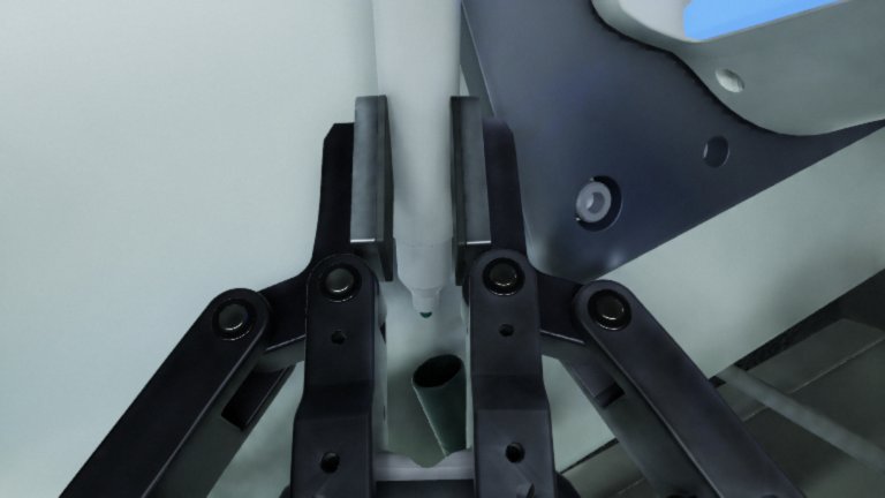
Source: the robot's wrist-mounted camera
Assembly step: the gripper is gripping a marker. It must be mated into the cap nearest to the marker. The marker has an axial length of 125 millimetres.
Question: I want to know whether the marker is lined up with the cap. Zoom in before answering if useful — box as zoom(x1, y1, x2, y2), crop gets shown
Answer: zoom(340, 250, 540, 450)
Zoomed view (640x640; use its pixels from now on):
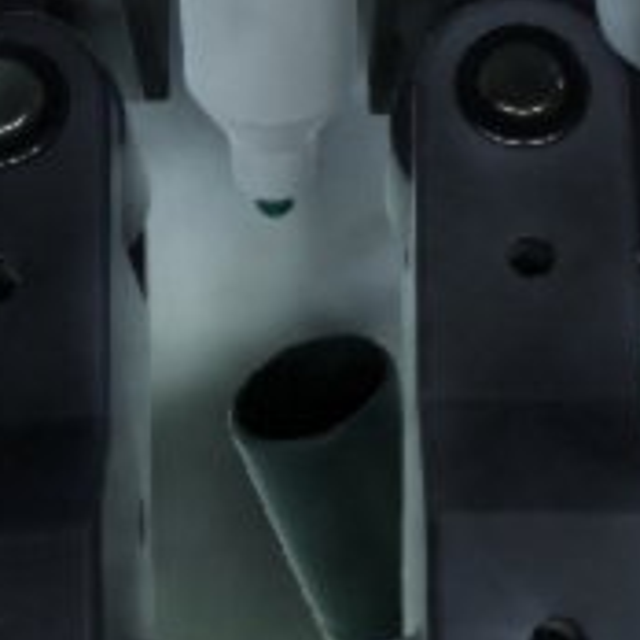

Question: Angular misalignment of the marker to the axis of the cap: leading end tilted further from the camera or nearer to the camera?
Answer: further

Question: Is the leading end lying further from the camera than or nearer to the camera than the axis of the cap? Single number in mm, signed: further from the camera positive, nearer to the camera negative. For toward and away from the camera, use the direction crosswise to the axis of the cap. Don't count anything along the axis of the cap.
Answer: 1.4

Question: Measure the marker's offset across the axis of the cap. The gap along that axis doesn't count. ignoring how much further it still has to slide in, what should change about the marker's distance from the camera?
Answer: make it closer

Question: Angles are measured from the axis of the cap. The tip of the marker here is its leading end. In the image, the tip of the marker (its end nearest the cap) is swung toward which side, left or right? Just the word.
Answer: left
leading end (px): (275, 211)
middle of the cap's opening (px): (310, 387)
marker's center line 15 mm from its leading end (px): (271, 80)
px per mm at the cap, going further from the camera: 5.8
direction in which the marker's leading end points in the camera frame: [0.00, 0.83, 0.56]
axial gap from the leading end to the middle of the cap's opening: 17.9 mm
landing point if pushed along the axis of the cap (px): (339, 366)
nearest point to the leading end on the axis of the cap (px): (245, 231)
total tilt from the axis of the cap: 22.4 degrees
